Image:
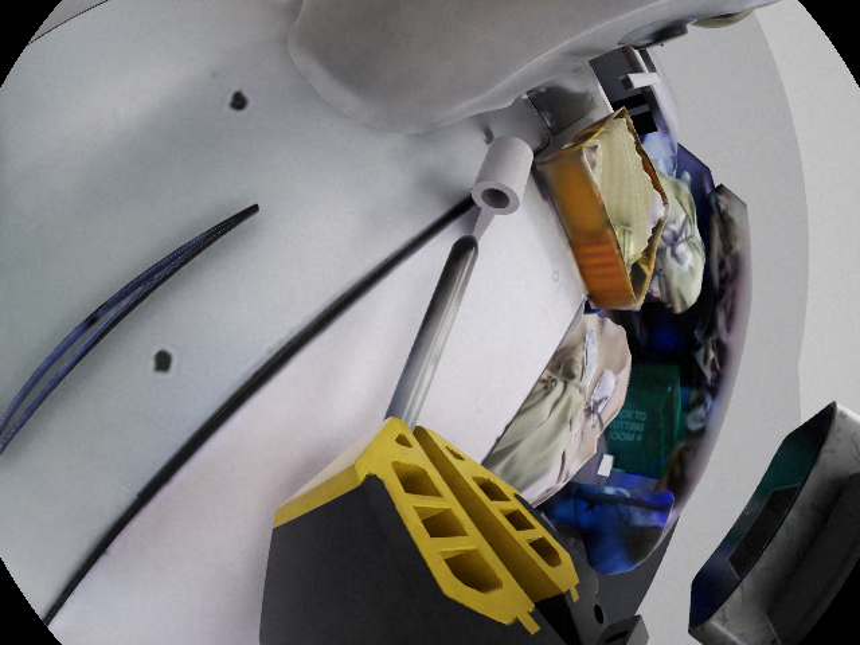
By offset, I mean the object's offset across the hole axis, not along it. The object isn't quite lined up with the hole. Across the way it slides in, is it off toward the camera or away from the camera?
toward
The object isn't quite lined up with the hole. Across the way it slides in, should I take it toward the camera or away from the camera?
away
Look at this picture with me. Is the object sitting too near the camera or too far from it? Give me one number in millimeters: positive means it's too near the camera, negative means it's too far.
+4 mm
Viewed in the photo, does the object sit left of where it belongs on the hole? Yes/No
Yes
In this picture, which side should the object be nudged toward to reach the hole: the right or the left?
It should be nudged toward the right.
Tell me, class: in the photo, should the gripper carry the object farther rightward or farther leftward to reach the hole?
It should carry it farther rightward.
